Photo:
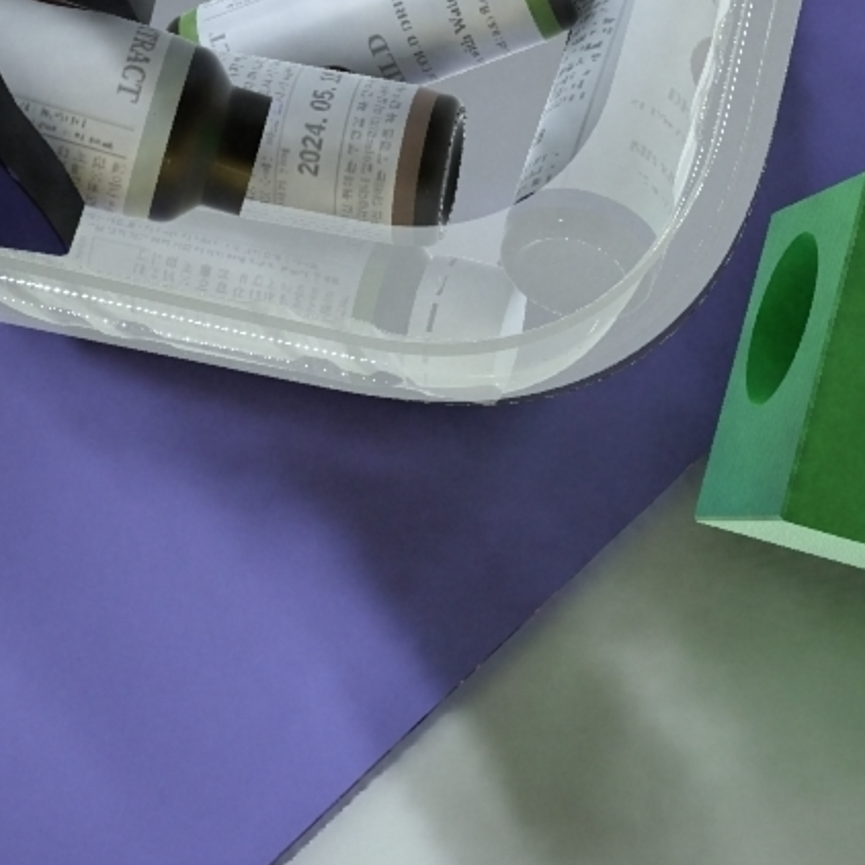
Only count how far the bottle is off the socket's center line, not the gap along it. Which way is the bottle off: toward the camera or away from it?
Toward the camera, 3 mm.
